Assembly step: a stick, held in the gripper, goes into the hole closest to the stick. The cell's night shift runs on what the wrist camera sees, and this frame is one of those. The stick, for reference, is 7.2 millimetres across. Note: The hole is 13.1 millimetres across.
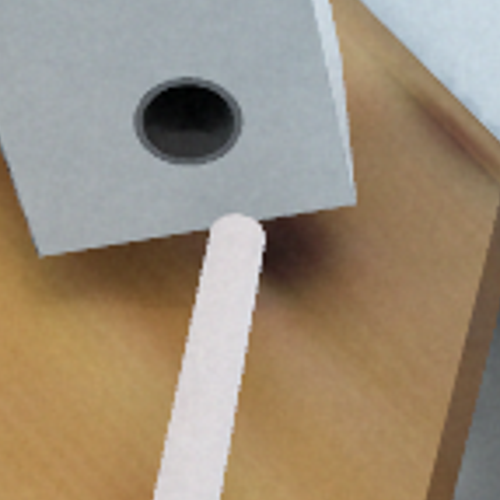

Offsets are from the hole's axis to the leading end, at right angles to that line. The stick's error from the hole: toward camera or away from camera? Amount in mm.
Toward camera, 2 mm.
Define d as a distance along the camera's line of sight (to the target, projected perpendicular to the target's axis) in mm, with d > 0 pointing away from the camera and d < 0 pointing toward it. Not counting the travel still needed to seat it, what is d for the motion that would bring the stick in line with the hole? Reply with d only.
2
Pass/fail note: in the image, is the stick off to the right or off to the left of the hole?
Off to the right
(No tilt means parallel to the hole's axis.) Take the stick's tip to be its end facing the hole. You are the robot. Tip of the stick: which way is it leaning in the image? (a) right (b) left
a
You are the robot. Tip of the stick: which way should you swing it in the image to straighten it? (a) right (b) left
b
